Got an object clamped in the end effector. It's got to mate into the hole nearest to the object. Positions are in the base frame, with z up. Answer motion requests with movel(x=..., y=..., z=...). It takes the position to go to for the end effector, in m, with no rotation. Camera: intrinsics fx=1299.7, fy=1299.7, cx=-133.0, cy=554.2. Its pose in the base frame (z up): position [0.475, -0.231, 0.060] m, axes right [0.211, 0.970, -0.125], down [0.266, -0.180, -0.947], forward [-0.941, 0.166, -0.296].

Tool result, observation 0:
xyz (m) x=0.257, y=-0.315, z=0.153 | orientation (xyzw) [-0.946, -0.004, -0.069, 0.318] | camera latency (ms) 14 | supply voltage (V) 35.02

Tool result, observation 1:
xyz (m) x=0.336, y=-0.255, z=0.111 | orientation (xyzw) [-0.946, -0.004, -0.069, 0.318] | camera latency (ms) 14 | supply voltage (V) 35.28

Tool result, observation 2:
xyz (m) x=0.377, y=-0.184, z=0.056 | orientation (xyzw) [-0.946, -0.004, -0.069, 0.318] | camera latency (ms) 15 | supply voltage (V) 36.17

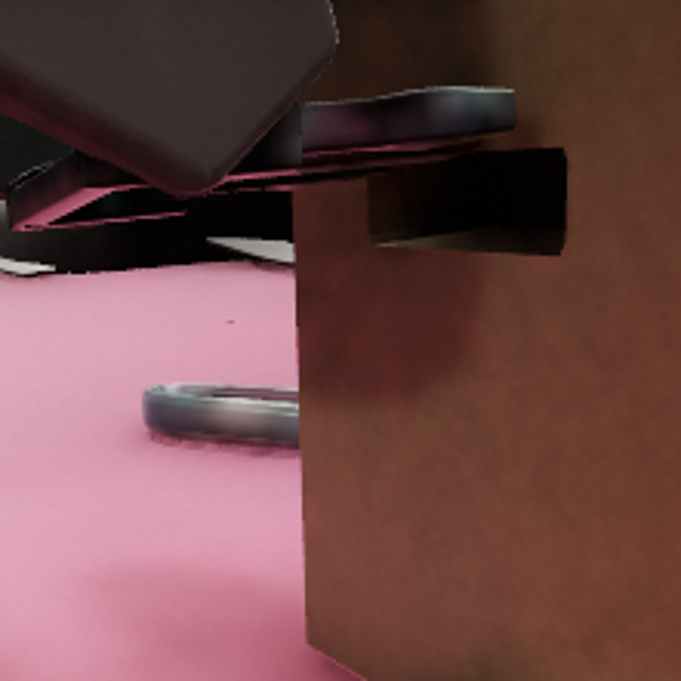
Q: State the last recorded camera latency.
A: 15 ms

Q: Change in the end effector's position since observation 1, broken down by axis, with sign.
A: x=0.041, y=0.071, z=-0.055
